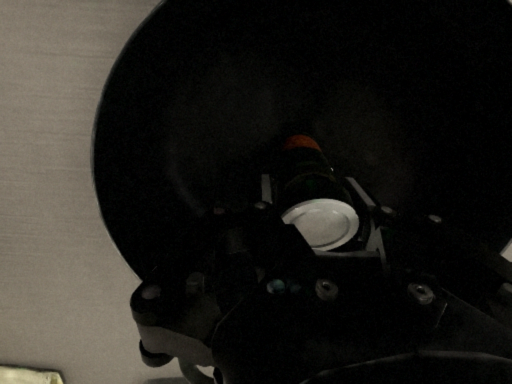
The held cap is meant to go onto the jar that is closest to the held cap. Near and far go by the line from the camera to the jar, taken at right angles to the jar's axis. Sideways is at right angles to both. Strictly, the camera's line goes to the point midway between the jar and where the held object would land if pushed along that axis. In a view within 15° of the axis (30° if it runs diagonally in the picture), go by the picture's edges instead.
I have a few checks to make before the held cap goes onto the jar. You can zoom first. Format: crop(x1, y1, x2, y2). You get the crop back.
crop(220, 100, 370, 250)
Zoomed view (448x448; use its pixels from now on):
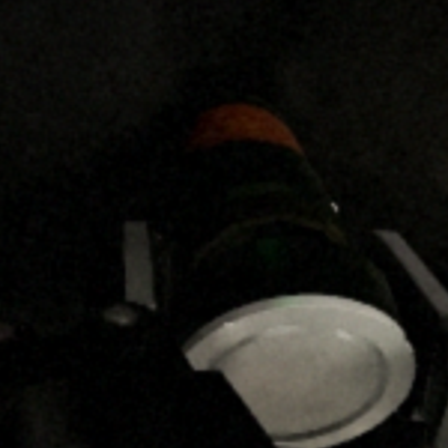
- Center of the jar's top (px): (271, 295)
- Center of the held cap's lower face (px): (276, 322)
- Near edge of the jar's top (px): (245, 218)
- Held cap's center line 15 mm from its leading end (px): (290, 389)
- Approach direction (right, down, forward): [0.02, -0.47, 0.88]
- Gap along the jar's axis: 21 mm
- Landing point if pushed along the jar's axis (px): (258, 268)
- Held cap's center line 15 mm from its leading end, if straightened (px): (291, 370)

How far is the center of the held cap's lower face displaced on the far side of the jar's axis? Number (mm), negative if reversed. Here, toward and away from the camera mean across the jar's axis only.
-7

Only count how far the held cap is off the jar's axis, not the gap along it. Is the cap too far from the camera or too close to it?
Too close to the camera, by 7 mm.

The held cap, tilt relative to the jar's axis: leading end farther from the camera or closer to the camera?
Closer

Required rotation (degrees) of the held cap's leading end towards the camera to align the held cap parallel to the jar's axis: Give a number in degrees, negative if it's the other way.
-15.2
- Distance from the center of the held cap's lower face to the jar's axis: 7 mm
